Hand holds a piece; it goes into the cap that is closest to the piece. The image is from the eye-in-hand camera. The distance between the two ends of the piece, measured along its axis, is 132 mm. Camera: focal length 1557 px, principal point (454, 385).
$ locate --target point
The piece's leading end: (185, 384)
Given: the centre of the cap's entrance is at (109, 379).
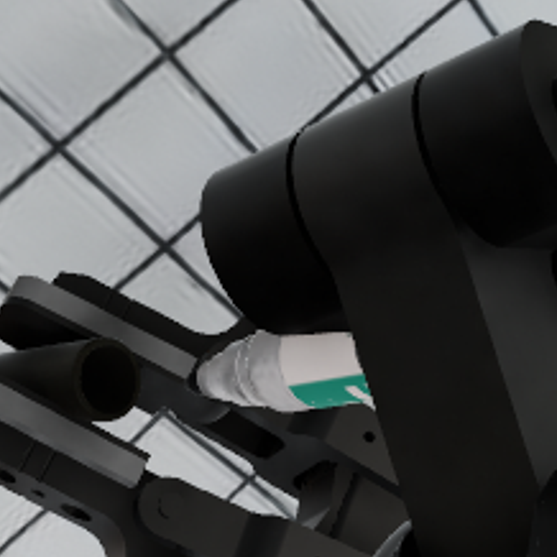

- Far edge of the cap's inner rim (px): (136, 377)
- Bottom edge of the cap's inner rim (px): (112, 413)
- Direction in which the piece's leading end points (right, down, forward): [-0.71, 0.11, 0.70]

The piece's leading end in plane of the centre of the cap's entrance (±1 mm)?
No
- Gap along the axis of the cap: 1.82 cm
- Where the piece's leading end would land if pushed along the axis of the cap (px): (122, 389)
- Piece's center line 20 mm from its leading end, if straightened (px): (261, 378)

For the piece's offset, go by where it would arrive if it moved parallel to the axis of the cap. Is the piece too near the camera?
No

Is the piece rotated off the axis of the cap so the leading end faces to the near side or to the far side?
Far side

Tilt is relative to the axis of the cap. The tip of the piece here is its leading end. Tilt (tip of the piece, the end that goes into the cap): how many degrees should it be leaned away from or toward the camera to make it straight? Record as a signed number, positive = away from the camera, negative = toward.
-5°

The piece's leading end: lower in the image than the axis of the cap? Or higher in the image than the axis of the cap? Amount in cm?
Lower, 0.20 cm

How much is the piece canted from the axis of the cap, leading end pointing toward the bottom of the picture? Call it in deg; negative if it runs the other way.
3

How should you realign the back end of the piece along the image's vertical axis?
Tilt it down
